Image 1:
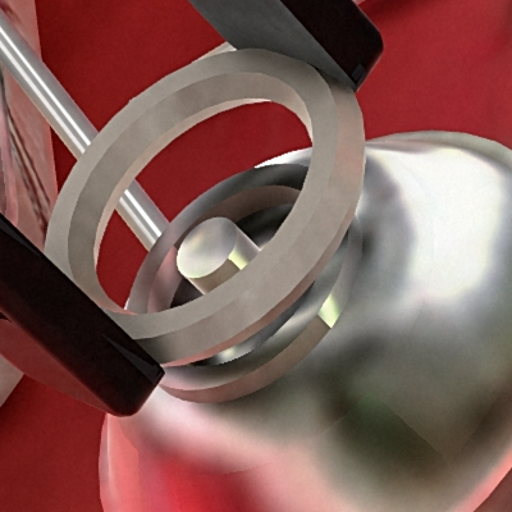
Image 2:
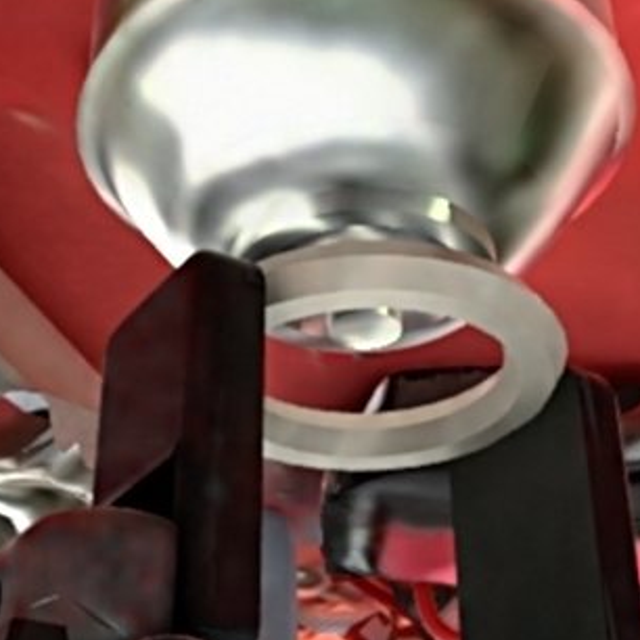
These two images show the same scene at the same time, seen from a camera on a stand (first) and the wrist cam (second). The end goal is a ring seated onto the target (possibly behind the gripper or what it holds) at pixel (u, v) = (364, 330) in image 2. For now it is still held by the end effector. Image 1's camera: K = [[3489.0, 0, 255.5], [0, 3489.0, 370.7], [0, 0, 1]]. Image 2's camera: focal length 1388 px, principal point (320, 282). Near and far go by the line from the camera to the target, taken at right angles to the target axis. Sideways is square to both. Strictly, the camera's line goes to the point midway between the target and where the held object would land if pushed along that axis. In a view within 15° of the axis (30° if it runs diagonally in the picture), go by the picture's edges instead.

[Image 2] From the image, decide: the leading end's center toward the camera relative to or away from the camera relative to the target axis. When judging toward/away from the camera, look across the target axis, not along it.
Toward
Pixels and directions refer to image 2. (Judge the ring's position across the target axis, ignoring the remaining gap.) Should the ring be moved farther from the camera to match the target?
Yes
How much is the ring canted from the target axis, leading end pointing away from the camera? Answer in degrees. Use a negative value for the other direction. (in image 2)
+1.1
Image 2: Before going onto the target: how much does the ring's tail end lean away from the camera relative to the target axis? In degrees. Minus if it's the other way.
-1.1
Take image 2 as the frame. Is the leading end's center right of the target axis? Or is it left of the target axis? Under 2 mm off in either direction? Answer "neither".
neither
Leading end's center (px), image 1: (215, 219)
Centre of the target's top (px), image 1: (206, 247)
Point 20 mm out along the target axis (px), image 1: (101, 146)
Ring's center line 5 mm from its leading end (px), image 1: (190, 194)
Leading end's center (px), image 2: (367, 343)
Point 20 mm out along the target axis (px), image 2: (372, 500)
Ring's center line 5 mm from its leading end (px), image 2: (368, 385)
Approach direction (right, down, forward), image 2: [-0.02, -0.85, 0.53]
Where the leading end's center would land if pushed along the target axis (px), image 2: (365, 312)
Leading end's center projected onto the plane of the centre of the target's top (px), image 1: (235, 238)
